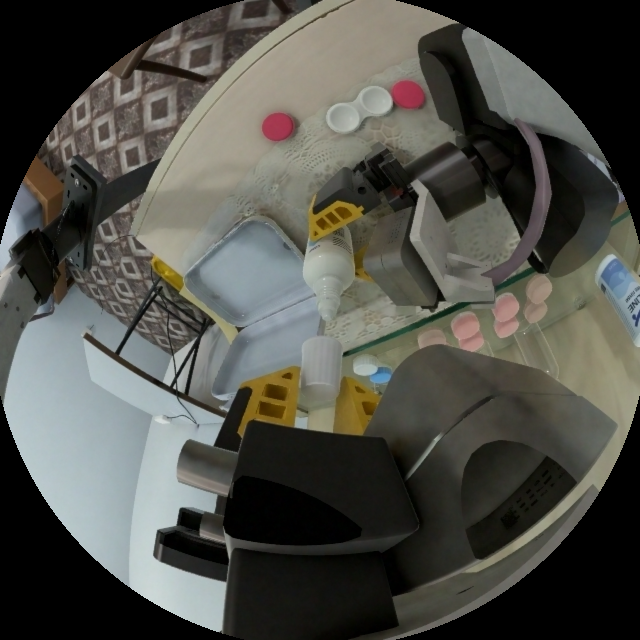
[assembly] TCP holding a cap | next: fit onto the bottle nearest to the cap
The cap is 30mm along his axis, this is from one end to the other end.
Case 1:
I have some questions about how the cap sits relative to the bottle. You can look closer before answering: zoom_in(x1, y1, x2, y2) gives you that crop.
zoom_in(240, 250, 380, 390)
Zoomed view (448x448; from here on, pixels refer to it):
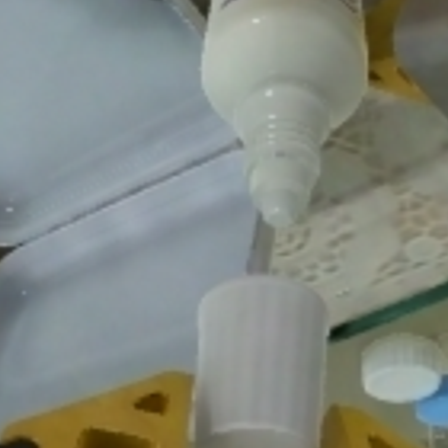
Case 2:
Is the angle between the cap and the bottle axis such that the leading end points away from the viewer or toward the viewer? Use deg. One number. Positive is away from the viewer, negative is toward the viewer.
6
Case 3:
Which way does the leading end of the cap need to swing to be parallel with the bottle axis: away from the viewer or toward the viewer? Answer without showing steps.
Toward
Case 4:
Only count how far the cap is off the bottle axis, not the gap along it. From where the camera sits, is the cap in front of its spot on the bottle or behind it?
in front
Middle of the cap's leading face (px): (264, 317)
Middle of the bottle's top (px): (279, 220)
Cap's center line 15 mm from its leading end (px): (260, 383)
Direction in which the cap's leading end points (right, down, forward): [0.05, -0.68, 0.73]
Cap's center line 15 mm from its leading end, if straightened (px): (259, 388)
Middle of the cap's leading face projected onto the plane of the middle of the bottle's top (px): (270, 208)
